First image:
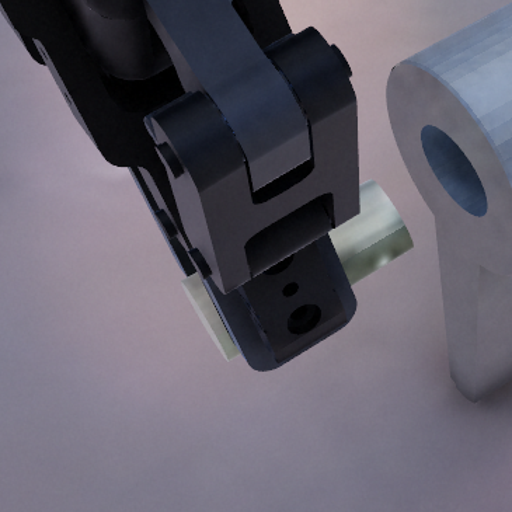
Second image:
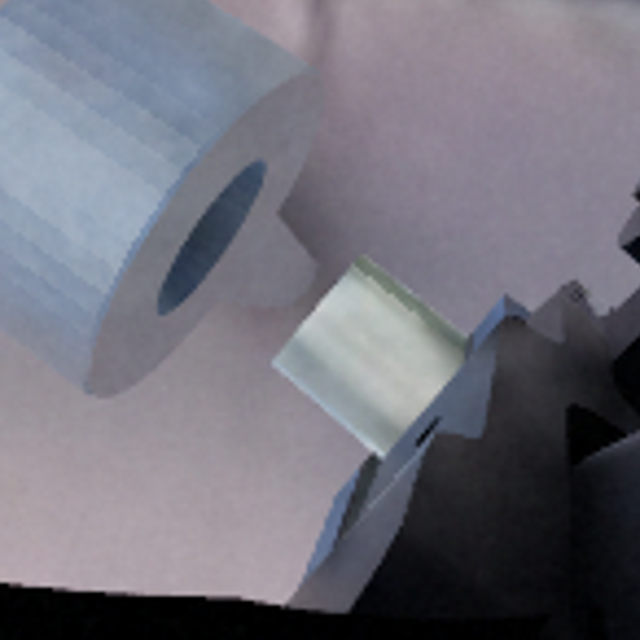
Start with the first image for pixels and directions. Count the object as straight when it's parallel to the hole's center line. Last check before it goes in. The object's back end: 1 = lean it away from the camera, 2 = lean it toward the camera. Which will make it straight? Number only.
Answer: 2

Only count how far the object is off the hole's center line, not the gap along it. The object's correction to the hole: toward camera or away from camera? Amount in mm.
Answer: Toward camera, 1 mm.

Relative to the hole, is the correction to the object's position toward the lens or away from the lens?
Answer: Toward the lens

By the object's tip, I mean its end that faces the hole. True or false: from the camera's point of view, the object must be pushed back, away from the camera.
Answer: False

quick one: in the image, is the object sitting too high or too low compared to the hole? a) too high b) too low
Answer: b
